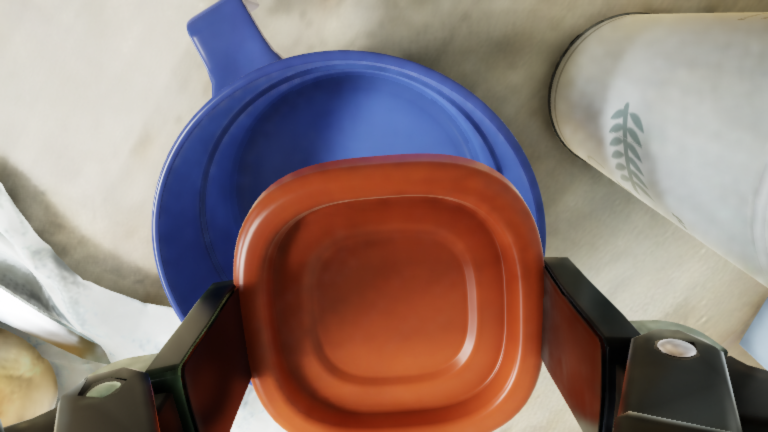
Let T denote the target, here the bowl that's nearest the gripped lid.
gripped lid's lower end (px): (391, 302)
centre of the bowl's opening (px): (349, 255)
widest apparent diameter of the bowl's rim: 380 px
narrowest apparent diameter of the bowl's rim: 342 px
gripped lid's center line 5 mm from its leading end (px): (391, 311)
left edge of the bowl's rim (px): (159, 243)
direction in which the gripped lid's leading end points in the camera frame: [0.01, -0.25, 0.97]
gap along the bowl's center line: 23 mm
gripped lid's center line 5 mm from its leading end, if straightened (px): (391, 313)
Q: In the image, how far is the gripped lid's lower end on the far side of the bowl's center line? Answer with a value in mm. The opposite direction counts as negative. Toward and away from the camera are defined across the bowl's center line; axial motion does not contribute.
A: 0
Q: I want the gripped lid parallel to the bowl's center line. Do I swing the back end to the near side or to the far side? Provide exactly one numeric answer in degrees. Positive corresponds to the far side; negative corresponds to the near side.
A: 6.7
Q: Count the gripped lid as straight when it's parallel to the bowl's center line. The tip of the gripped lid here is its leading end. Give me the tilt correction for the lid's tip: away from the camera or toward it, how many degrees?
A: Toward the camera, 6.7°
